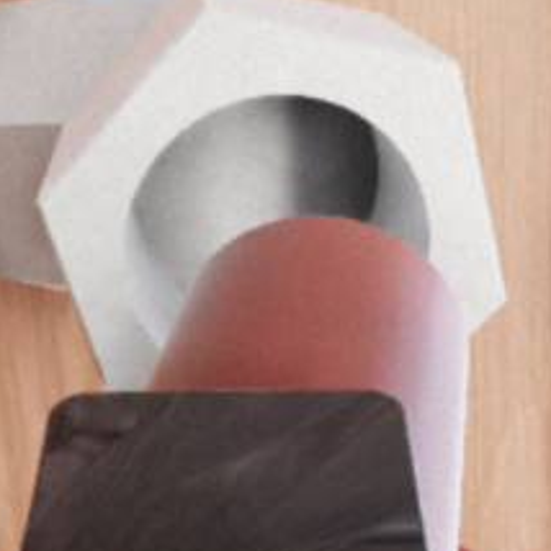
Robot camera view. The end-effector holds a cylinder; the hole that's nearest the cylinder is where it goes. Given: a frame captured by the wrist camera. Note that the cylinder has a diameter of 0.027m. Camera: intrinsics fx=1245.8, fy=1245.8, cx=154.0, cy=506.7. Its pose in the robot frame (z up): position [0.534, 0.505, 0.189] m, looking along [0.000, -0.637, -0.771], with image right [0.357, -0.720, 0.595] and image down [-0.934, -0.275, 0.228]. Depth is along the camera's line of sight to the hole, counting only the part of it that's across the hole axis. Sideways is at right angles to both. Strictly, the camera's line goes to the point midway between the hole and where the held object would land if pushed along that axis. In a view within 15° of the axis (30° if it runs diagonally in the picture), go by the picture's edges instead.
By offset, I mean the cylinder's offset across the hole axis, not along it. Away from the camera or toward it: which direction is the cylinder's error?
Away from the camera.

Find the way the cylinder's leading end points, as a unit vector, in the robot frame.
[0.64, -0.48, -0.60]

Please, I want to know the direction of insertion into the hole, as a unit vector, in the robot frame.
[0.43, -0.44, -0.79]

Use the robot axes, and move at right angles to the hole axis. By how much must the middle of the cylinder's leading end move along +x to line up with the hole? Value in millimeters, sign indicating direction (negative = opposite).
+1.9

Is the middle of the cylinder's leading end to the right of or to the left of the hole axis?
Right

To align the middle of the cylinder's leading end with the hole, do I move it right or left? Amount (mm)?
1.2 mm left

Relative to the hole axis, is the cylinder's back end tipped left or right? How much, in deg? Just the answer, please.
16 degrees left

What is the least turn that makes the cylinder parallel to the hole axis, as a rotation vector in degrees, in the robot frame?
[7, 15, -5]

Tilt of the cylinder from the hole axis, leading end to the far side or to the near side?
Near side

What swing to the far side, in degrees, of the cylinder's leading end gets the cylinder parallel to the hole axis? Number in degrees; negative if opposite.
+6
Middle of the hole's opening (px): (276, 253)
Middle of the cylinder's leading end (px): (319, 348)
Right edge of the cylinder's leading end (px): (465, 319)
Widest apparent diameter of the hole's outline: 311 px
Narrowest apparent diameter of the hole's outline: 296 px
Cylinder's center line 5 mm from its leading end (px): (312, 377)
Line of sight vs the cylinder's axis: 31 degrees
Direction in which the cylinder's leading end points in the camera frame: [0.22, -0.60, 0.77]

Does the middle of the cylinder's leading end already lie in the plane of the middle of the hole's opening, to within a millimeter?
No
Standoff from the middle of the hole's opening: 20.3 mm
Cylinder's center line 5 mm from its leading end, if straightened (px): (326, 368)
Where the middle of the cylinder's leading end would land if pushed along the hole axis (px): (297, 284)
